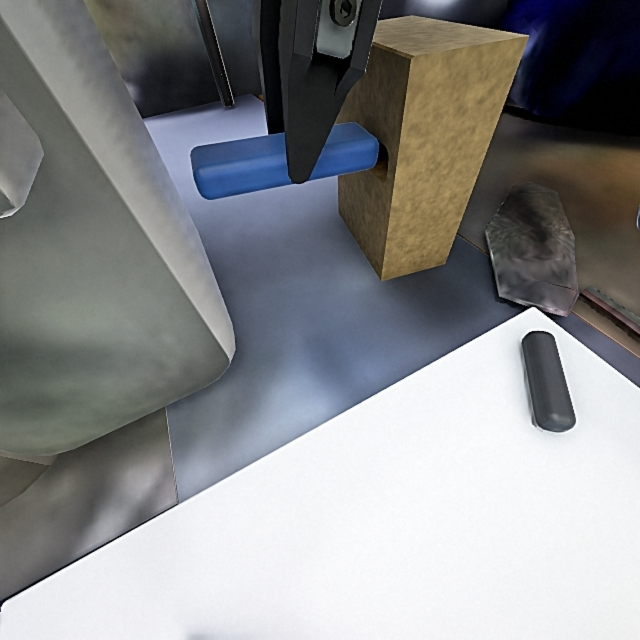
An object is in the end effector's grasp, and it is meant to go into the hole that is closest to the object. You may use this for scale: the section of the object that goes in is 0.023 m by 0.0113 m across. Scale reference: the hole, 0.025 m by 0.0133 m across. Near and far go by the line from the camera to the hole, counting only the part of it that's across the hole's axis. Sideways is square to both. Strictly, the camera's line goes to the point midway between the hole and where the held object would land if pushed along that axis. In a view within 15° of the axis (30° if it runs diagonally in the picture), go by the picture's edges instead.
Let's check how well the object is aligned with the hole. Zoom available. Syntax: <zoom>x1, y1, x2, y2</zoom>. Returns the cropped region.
<zoom>170, 0, 480, 310</zoom>
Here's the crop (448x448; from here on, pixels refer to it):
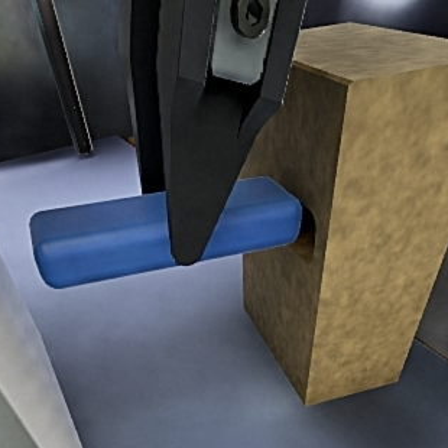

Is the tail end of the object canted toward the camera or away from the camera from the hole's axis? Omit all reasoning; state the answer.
Toward

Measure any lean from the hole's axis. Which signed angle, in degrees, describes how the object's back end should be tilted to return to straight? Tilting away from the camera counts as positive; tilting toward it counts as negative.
+5°

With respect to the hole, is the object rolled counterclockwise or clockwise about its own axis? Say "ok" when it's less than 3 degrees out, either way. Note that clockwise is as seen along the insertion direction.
ok

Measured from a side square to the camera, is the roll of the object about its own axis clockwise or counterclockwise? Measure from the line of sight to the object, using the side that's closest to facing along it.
Clockwise

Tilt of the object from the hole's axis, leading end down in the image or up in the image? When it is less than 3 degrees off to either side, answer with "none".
none

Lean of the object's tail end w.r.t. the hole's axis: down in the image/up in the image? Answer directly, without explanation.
Up

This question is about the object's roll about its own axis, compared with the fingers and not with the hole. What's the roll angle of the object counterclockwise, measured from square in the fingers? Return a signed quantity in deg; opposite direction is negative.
-1

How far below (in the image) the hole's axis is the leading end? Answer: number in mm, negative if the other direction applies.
-5

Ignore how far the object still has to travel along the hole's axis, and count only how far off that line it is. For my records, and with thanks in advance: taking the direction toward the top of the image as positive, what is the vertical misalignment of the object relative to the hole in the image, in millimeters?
+5 mm
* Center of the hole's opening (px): [295, 226]
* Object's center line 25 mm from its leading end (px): [201, 222]
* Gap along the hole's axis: 2 mm
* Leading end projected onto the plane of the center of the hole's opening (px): [292, 206]
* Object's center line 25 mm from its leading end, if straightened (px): [200, 226]
